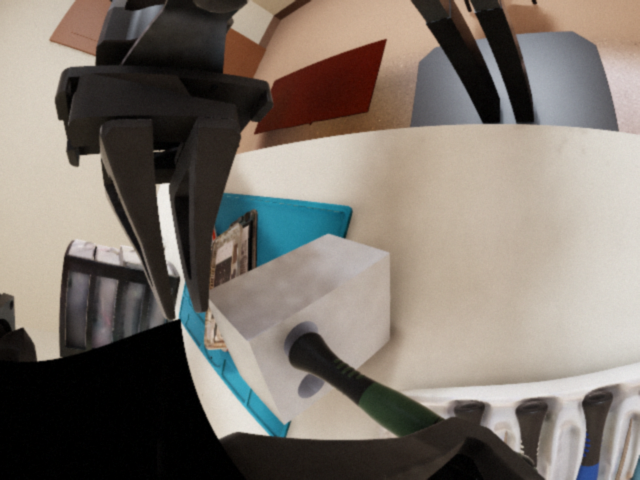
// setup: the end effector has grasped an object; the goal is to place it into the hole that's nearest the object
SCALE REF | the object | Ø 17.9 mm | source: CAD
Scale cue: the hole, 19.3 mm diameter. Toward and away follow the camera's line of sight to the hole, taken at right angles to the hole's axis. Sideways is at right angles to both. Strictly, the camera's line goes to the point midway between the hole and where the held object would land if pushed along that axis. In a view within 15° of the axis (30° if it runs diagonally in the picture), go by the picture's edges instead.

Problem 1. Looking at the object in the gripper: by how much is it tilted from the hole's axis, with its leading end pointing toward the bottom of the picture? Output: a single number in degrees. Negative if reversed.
+1
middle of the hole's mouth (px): [301, 340]
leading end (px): [302, 348]
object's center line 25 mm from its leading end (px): [344, 378]
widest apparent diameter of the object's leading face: 40 px
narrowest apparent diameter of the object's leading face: 25 px
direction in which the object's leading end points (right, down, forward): [-0.66, -0.22, 0.72]
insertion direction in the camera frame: [-0.65, -0.22, 0.72]
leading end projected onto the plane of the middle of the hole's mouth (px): [296, 343]
